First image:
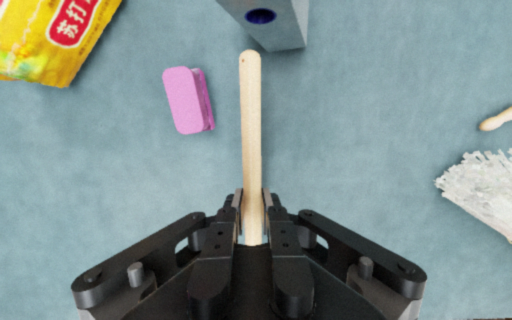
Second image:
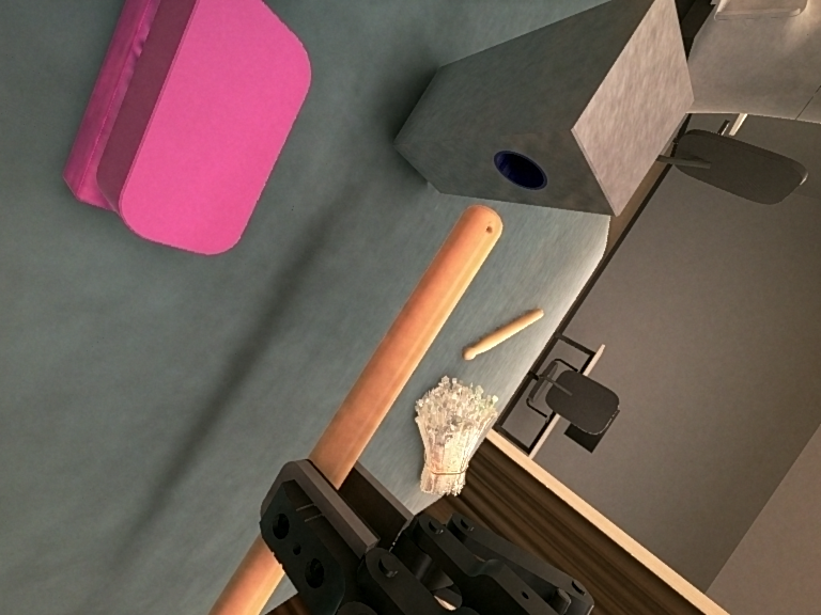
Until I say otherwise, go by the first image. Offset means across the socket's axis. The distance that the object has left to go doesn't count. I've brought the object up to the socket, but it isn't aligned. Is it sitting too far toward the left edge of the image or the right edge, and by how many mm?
The left edge, 8 mm

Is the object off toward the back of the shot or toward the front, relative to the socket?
Toward the front
